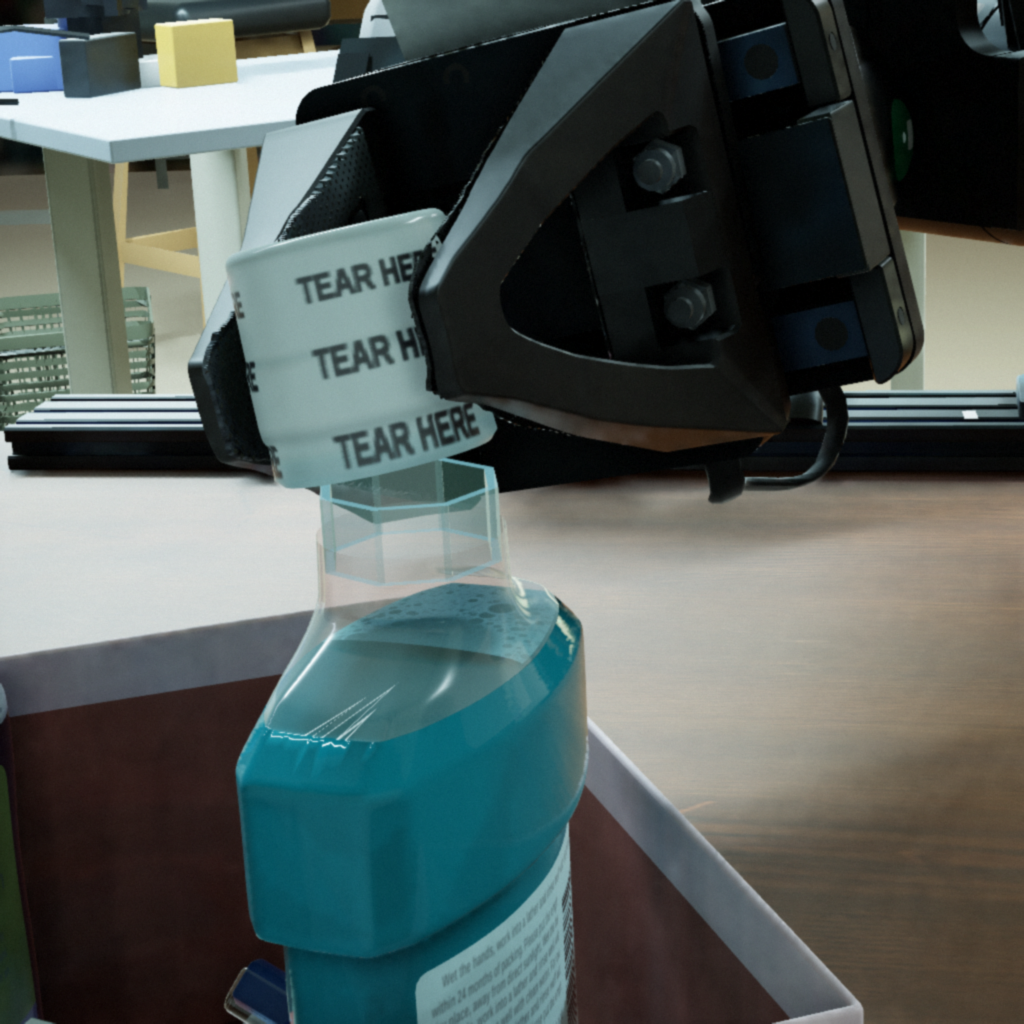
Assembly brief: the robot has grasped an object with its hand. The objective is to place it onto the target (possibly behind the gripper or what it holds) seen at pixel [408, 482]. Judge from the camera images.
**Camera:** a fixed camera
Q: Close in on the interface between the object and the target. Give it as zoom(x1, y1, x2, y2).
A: zoom(90, 210, 560, 680)
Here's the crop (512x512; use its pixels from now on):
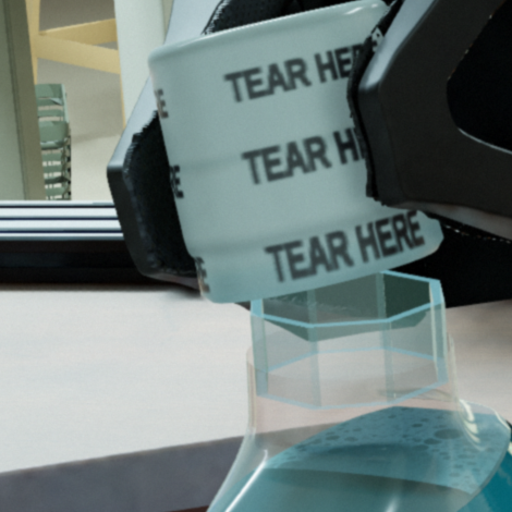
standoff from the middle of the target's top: 4 mm
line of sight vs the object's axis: 84°
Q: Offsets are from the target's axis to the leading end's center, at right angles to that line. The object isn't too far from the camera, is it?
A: No, it isn't.
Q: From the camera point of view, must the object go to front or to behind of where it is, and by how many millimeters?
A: To behind, 3 mm
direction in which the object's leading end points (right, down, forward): [0.22, 0.97, 0.13]
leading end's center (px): [324, 274]
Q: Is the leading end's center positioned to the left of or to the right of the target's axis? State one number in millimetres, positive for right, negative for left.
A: -3
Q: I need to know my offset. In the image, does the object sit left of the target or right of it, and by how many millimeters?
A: Left of it, 3 mm
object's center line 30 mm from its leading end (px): [269, 42]
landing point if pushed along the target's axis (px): [326, 304]
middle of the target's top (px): [346, 297]
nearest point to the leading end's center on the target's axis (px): [344, 267]
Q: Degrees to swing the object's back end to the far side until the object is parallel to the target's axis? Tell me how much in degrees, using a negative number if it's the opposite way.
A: -10
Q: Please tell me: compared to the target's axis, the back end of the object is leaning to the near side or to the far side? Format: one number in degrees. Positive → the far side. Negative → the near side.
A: 10
